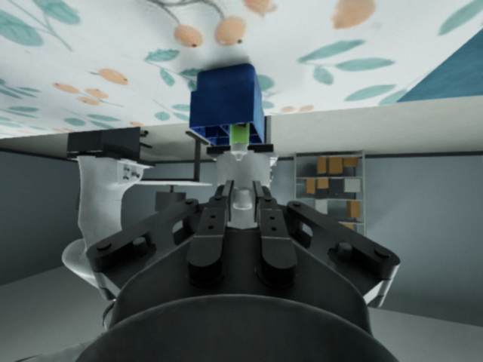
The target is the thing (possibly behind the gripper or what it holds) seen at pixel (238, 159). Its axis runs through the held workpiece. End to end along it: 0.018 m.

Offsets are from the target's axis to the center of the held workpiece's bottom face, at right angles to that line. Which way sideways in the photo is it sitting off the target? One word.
right
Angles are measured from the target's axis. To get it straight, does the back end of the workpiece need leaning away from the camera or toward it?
Toward the camera
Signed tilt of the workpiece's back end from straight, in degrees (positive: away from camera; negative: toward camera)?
+9°
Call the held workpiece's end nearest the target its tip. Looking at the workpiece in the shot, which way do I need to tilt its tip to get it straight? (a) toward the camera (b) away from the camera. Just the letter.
b
